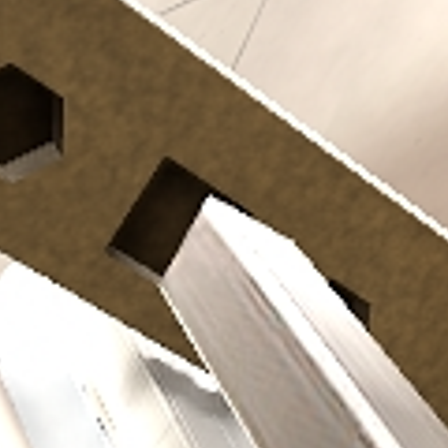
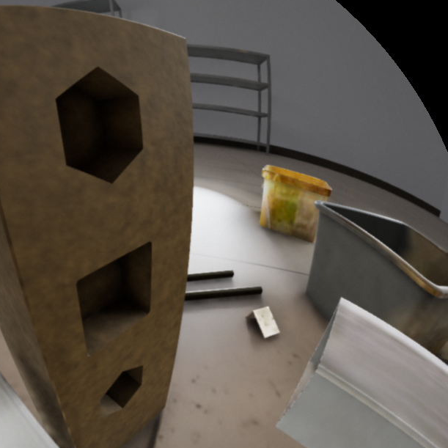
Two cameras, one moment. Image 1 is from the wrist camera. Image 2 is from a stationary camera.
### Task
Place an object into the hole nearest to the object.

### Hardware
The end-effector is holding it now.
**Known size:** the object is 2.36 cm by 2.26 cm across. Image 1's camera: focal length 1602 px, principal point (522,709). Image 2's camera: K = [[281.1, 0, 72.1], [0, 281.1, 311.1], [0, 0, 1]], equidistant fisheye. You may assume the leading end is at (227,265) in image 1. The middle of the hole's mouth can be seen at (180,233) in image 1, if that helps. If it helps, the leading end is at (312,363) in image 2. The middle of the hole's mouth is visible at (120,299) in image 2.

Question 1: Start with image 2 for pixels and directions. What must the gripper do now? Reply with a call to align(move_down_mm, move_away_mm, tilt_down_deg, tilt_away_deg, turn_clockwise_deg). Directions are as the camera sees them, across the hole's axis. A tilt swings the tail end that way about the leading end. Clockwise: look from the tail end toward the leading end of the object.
align(10.2, -0.1, 0, 1, 5)
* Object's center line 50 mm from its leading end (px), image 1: (284,347)
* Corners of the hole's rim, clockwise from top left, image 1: (165,154), (255,215), (194,308), (103,251)
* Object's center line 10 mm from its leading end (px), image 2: (347,385)
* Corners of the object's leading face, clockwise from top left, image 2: (341,295), (317,368), (274,427), (309,360)
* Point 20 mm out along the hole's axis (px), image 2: (175,332)
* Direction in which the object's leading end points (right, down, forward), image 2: [-0.59, -0.42, 0.68]
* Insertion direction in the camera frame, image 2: [-0.61, -0.44, 0.66]
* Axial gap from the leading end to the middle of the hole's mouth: 53.9 mm
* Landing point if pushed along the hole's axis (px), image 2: (136,268)
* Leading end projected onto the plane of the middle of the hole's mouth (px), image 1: (171,193)
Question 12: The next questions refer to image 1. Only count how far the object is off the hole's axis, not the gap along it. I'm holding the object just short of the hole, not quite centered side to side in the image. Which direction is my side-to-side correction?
Rightward.
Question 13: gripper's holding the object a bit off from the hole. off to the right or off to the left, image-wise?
to the left
